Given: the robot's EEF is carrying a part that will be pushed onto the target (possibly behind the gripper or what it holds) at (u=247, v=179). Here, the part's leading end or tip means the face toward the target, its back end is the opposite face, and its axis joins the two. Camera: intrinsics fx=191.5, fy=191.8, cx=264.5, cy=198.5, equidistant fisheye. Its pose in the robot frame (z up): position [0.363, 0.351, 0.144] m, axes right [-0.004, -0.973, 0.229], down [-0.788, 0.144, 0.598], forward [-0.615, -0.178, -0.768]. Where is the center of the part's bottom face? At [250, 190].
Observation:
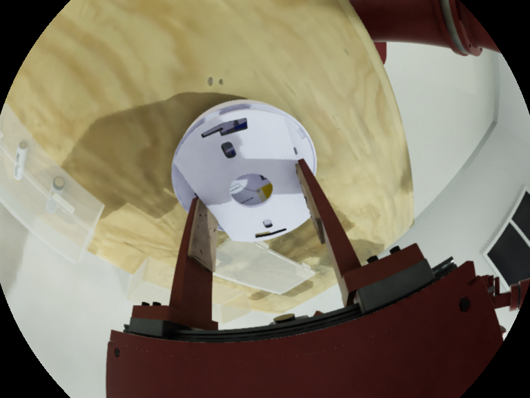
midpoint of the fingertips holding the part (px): [251, 194]
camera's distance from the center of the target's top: 12.4 cm
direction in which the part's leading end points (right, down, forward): [-0.08, -0.66, 0.75]
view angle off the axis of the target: 32°
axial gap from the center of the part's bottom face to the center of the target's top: 14 mm
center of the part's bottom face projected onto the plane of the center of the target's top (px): [247, 178]
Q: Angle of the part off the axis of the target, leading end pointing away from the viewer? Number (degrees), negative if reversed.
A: -2
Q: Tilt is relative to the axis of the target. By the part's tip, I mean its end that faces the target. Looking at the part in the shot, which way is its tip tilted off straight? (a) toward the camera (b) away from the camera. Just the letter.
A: a
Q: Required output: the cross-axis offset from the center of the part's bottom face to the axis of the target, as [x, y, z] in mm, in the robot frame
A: [-0.8, 0.1, 0.0]
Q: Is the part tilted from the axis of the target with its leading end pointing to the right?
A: yes
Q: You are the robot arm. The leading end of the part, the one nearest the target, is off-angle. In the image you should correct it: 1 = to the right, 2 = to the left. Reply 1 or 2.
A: 2
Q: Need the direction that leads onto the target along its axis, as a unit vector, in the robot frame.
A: [0.00, 0.00, -1.00]
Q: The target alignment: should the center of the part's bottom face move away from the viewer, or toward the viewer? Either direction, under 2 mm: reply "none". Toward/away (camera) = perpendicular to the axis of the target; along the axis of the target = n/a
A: none
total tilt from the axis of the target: 9°
